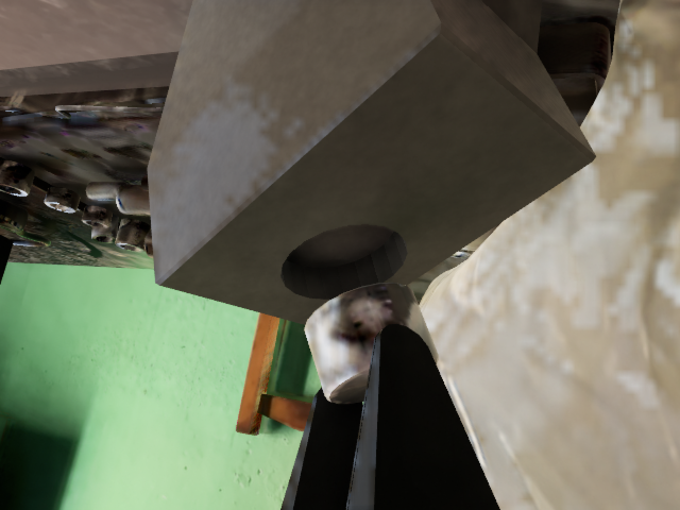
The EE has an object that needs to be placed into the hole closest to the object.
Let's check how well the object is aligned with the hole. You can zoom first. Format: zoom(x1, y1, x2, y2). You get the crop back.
zoom(210, 120, 470, 380)
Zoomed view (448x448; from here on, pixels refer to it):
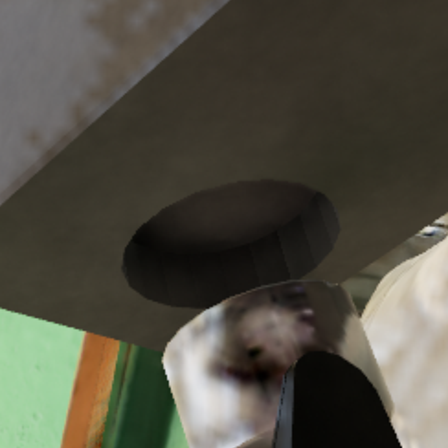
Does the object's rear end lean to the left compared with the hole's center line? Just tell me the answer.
No
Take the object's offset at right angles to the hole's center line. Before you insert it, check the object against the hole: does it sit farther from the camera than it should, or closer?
Closer
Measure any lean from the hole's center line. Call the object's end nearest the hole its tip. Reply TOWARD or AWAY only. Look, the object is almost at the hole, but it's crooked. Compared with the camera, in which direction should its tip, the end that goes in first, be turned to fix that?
AWAY
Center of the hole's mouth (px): (232, 248)
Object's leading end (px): (255, 326)
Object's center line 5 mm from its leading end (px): (273, 375)
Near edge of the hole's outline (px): (215, 186)
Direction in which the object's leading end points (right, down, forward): [-0.31, -0.84, 0.45]
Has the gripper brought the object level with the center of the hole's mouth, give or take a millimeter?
No
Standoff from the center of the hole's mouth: 12.6 mm
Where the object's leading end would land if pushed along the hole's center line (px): (226, 216)
